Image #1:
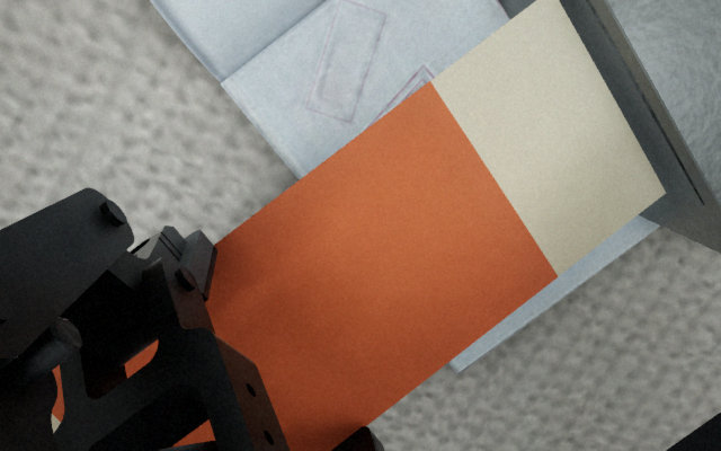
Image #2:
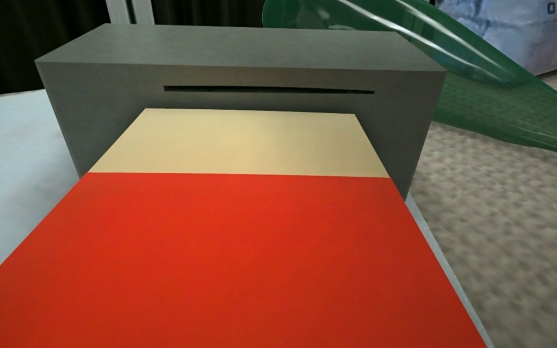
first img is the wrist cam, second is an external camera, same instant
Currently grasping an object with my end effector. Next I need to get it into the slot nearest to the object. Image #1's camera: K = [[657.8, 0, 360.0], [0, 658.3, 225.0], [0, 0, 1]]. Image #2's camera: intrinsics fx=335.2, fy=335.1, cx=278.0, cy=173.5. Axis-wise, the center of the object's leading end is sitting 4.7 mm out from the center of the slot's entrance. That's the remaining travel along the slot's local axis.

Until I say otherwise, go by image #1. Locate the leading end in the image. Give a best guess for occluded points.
(612, 96)
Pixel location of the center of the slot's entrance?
(648, 106)
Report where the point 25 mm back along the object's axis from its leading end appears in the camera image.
(540, 151)
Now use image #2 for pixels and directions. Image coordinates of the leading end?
(250, 111)
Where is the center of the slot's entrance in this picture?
(270, 89)
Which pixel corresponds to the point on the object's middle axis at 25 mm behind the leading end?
(244, 145)
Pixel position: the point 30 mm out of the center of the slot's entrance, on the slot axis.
(271, 133)
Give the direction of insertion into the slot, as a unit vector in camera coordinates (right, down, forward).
[-0.02, -0.58, 0.82]
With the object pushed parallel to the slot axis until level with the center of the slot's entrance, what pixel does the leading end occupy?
(251, 105)
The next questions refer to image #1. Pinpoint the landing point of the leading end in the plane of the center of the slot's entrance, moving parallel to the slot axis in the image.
(626, 85)
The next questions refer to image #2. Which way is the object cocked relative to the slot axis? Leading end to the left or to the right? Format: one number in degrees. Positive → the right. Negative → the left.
+1
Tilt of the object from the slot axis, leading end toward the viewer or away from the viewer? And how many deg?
Away, 4 degrees
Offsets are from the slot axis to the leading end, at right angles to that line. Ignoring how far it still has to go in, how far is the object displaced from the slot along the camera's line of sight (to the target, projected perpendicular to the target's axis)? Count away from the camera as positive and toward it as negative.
+6 mm
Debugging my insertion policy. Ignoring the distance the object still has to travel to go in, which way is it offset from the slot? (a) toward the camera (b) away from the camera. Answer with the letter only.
b
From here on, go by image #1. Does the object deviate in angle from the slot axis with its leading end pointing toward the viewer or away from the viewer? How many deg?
Away, 4 degrees
